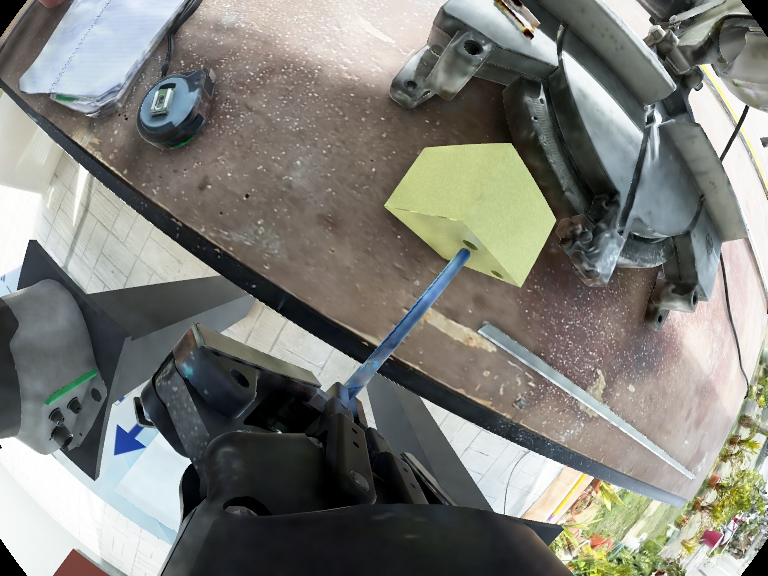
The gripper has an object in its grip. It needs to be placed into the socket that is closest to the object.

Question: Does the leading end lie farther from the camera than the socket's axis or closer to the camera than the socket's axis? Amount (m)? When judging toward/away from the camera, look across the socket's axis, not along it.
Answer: Hard to tell from this view: probably between 0.0030 m farther and 0.0140 m farther. I'd look again from closer, or from another side.
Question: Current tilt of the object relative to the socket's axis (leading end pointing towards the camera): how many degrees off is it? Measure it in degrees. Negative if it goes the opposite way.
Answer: -20
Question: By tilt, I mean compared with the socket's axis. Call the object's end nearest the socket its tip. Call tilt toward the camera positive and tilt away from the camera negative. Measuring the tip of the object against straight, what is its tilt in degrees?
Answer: -20°
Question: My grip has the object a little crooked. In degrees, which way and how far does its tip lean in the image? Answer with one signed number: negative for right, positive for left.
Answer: -6°
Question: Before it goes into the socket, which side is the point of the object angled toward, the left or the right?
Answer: It's angled toward the right.
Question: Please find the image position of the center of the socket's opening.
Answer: [470, 245]
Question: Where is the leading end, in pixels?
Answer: [466, 251]
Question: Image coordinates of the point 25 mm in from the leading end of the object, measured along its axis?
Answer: [445, 278]
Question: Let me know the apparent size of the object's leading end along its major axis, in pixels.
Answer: 12
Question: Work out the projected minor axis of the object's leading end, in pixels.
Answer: 7
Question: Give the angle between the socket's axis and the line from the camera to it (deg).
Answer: 74
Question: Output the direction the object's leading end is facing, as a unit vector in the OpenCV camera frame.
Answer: [0.64, -0.70, 0.32]
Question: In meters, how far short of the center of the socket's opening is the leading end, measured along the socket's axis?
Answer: 0.0032 m
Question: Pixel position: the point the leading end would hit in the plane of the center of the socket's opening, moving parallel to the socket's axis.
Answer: [468, 247]
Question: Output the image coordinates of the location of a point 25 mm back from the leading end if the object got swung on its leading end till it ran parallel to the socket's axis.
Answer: [446, 283]
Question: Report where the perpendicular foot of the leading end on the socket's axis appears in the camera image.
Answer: [467, 249]
